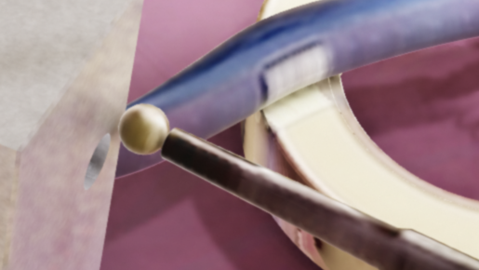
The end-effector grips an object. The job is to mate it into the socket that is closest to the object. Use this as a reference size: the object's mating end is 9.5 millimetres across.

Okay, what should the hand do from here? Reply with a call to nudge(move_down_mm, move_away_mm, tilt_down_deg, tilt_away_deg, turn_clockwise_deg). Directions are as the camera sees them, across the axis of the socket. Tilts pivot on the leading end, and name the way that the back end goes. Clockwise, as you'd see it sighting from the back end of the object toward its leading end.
nudge(9.1, -4.5, -3, 1, 0)
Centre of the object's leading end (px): [121, 118]
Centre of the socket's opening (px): [97, 161]
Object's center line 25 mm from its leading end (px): [240, 175]
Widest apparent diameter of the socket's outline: 61 px
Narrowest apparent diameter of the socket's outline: 14 px
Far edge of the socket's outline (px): [103, 164]
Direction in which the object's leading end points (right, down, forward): [-0.90, -0.42, 0.13]
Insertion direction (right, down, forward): [-0.92, -0.37, 0.11]

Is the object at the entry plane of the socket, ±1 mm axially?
Yes
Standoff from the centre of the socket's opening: 0.1 mm
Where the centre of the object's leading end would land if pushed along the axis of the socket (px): [121, 118]
